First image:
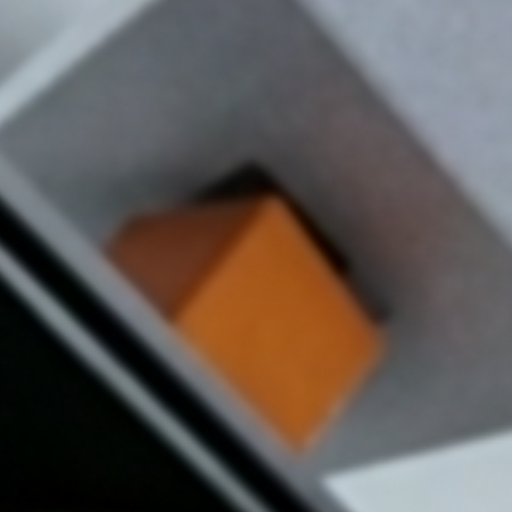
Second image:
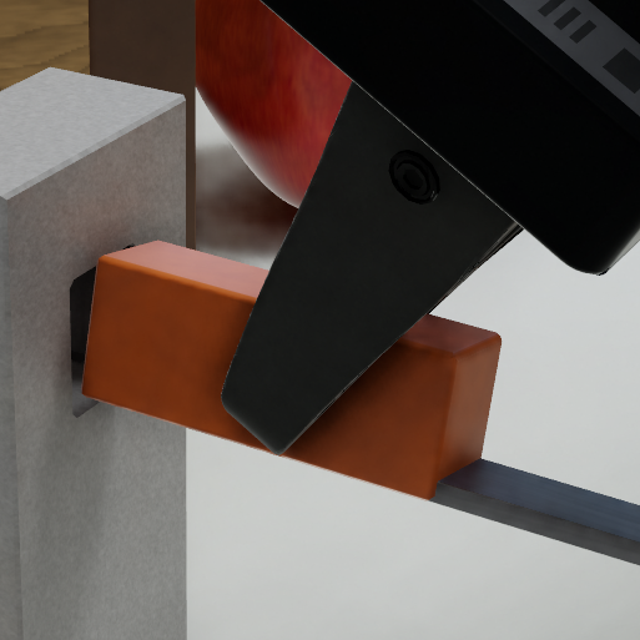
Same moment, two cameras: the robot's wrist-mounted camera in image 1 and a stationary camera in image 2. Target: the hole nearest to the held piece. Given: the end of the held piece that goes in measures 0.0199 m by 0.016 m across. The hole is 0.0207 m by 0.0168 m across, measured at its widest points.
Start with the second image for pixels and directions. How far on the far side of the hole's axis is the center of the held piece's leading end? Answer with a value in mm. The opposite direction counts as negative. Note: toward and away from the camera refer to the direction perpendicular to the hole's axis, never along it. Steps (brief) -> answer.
The second image: leading end at [116, 316], hole at [105, 330]
The first image: leading end at [258, 275], hole at [261, 269]
Let g be the gap along the axis, d the offset away from the second image's camera, and s the offset downward in the second image
s ≈ -2.2 mm
In the second image it looks 1.0 mm out along the axis: 0.87 g + 0.5 d = 1.0
In the first image it looks 0.1 mm across the axis (right is positive): 0.73 d - 0.68 s = 0.1
Solving: g = 2.2 mm, d = -1.9 mm
Answer: -1.9
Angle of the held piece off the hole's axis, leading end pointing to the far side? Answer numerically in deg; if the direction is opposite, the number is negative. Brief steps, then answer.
Leading end at [116, 316]
50 mm back along its center line: [447, 412]
If it were straight, that would be at [447, 401]
The difference has a component of 3.1 px to the far side
At about 2.91 px/mm, that's 3.1 / 2.91 = 1.1 mm
Its back end leans asin(1.1 / 50) = 1° that way, so its leading end points to the near side
Answer: -1
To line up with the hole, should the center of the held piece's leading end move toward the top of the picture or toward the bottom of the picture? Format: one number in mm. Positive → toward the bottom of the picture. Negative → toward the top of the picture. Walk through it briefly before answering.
Leading end at [116, 316], hole at [105, 330]
Gap along the axis ≈ 2.3 mm
Pushed straight in, it lands at [102, 312]
Its miss has a component of 16.4 px toward the top of the picture
Scale that way ≈ 7.31 px/mm
Offset = 16.4 / 7.31 = 2.2 mm
Answer: 2.2
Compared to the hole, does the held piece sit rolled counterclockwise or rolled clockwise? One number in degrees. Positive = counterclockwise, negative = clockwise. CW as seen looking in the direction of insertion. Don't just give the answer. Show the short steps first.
Across its leading end, its midline runs from [107, 385] to [125, 245]
Matched to the hole, that would run from [115, 381] to [117, 249]
So it's rolled about 12° clockwise
Answer: -12
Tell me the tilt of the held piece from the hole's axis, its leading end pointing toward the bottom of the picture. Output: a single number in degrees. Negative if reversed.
-1
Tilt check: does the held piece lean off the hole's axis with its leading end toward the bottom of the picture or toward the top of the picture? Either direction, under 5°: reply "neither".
neither
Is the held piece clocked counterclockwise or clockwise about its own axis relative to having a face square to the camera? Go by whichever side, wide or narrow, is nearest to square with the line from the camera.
Counterclockwise
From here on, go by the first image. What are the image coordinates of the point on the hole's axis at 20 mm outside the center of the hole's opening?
[118, 444]
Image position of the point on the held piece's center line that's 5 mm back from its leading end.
[222, 319]
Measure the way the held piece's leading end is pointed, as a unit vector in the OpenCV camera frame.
[0.60, -0.75, 0.28]
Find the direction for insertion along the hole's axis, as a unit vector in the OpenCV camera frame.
[0.59, -0.74, 0.31]
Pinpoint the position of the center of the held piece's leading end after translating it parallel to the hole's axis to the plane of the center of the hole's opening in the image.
[274, 255]
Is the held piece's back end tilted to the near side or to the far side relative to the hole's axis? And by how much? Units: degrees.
2° to the far side
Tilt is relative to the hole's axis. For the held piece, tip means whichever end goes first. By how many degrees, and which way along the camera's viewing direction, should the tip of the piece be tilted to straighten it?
2° away from the camera
